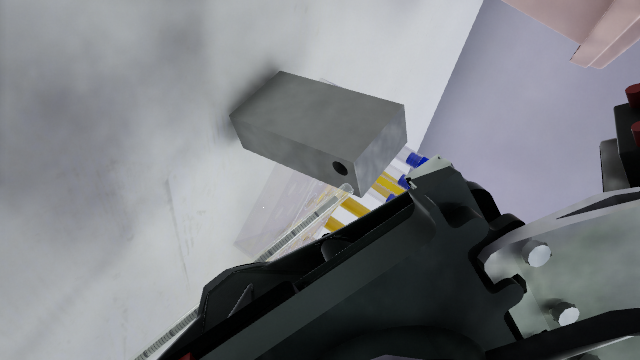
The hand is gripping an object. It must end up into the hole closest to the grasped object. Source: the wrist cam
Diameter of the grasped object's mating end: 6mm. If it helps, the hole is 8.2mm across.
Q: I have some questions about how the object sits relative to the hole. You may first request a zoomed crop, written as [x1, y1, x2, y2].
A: [320, 150, 420, 250]
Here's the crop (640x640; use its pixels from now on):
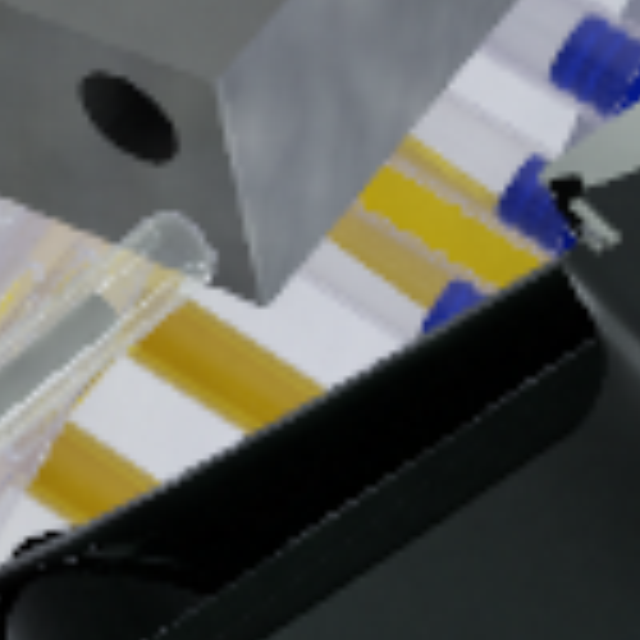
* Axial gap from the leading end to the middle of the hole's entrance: 2.8 mm

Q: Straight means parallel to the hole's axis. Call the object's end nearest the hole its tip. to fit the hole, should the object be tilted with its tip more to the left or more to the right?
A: left

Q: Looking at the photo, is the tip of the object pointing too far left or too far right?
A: It's pointing too far right.
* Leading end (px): [198, 234]
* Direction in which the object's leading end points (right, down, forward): [0.77, -0.62, 0.14]
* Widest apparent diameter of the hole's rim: 120 px
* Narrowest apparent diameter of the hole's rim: 60 px
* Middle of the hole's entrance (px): [128, 118]

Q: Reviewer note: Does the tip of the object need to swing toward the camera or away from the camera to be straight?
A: The tip needs to swing 19° away from the camera.

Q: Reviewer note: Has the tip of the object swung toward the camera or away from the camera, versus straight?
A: The tip has swung 19° toward the camera.
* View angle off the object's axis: 79°
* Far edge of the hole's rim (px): [109, 141]

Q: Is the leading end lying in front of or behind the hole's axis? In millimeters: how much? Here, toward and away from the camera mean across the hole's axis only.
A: Behind, 0.9 mm
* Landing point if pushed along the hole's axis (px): [221, 206]
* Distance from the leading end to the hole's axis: 8.8 mm
